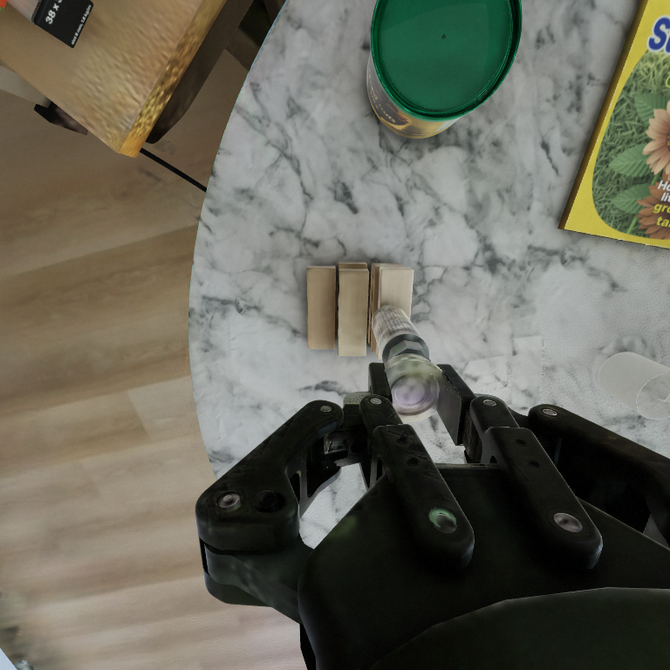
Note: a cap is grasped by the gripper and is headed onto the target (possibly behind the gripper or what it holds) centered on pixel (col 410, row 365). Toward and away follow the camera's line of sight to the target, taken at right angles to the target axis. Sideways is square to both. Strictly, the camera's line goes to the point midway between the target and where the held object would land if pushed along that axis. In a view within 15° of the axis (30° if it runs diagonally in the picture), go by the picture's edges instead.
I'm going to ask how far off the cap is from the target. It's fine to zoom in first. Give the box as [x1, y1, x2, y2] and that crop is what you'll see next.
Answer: [330, 280, 450, 400]
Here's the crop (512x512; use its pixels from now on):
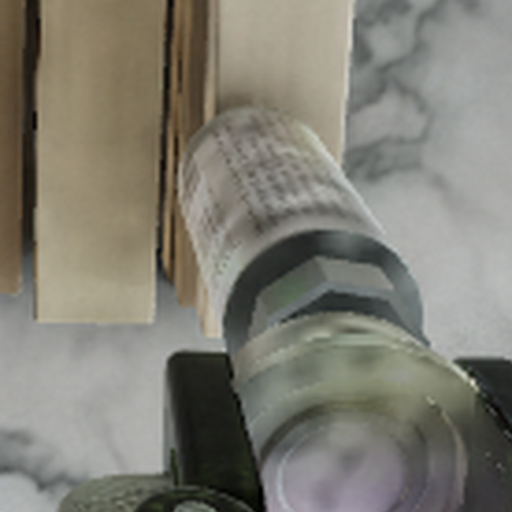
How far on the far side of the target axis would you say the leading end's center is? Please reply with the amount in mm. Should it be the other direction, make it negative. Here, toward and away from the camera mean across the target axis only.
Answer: -6.0
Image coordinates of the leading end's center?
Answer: [324, 416]
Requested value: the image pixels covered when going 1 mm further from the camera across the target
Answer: 6.8
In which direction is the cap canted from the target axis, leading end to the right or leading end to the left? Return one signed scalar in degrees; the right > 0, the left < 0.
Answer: 4
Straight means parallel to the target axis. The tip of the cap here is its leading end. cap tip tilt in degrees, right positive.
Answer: 4
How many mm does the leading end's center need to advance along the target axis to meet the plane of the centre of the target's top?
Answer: 23.5 mm
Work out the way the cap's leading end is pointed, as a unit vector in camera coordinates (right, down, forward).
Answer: [0.01, -0.45, 0.89]
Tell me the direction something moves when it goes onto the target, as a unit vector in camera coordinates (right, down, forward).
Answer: [0.01, -0.32, 0.95]
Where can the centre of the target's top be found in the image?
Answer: [341, 361]
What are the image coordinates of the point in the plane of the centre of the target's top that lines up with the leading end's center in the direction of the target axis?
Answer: [291, 338]
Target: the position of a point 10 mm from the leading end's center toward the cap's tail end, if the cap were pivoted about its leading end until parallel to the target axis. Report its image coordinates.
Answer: [341, 455]
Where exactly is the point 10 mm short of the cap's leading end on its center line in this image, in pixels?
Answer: [340, 466]
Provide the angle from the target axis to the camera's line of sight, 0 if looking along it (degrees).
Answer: 26
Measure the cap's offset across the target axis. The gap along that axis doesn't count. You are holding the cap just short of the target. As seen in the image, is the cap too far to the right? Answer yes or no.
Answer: No
